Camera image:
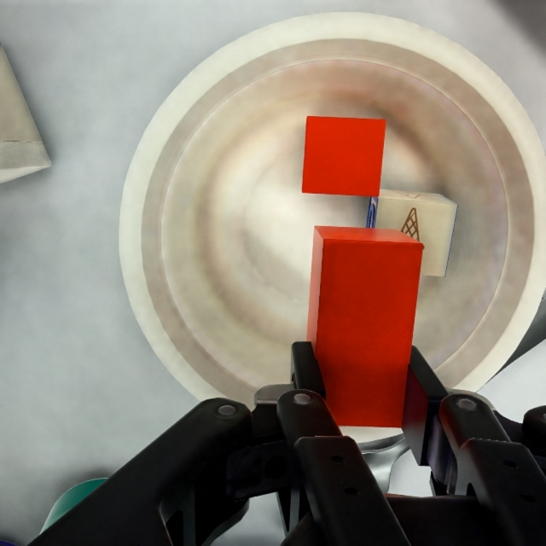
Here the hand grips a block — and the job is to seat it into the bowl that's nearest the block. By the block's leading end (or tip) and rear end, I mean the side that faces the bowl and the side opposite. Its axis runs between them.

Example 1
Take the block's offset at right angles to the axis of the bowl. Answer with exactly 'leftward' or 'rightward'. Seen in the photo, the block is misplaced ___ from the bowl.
rightward
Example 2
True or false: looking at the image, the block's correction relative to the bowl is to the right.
False
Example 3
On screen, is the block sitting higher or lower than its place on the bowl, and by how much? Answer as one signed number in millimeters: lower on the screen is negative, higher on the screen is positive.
-20.2 mm
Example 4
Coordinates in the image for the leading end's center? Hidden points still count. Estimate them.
(348,309)
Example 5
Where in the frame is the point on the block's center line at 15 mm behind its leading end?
(356,322)
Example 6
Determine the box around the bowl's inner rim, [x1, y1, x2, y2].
[141, 40, 534, 426]
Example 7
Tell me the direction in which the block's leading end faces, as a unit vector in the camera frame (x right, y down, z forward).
[-0.02, -0.23, 0.97]
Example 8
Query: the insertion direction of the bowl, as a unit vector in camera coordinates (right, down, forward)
[-0.02, -0.23, 0.97]
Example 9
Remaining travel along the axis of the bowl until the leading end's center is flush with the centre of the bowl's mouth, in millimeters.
Can't tell exactly when looking along the axis: roughly 0 to 18 mm. A look from the side would settle it.
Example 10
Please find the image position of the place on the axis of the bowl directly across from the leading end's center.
(340,253)
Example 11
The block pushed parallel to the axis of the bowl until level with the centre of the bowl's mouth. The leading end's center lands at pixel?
(346,304)
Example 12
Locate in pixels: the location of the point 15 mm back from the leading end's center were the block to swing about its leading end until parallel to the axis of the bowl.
(356,323)
